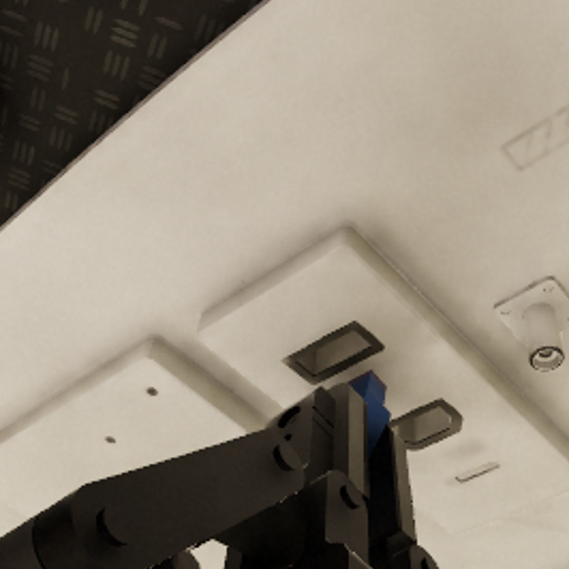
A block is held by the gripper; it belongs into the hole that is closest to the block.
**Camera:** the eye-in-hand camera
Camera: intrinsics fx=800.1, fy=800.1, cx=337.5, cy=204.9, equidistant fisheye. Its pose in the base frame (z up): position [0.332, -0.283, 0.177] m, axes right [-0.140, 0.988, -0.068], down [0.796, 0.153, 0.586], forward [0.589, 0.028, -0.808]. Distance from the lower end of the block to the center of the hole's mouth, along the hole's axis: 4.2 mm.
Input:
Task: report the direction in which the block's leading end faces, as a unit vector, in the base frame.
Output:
[0.13, 0.10, -0.99]
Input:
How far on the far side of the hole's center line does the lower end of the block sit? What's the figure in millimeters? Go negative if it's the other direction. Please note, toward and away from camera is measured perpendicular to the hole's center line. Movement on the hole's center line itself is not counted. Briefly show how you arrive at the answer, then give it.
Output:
Leading end at [350, 392], hole at [333, 354]
Gap along the axis ≈ 4.2 mm
Pushed straight in, it lands at [351, 380]
Its miss has a component of 24.5 px further from the camera
Scale that way ≈ 2.65 px/mm
Offset = 24.5 / 2.65 = 9.2 mm
So: +9.2
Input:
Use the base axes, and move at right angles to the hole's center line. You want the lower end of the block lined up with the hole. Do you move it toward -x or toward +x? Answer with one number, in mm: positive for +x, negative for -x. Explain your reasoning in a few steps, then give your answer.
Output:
Move to the right ≈ -5.1 mm, along [-0.09, 1.00, 0.00]
Move further from the camera ≈ -9.2 mm, along [1.00, 0.09, 0.00]
x: -5.1 × -0.09 + -9.2 × 1.0 = -8.7 mm
So: -8.7
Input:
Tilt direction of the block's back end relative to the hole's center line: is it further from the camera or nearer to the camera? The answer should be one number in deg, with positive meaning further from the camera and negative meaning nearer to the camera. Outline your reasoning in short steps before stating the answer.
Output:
Leading end at [350, 392]
10 mm back along its center line: [344, 419]
If it were straight, that would be at [348, 423]
The difference has a component of 3.5 px nearer to the camera
At about 2.53 px/mm, that's 3.5 / 2.53 = 1.4 mm
Its back end leans asin(1.4 / 10) = 8° that way, so its leading end points further from the camera
So: -8
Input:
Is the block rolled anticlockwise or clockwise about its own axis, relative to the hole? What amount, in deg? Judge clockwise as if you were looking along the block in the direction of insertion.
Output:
0°
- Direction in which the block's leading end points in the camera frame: [0.14, -0.46, 0.88]
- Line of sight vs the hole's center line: 47°
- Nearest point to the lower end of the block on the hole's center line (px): [331, 366]
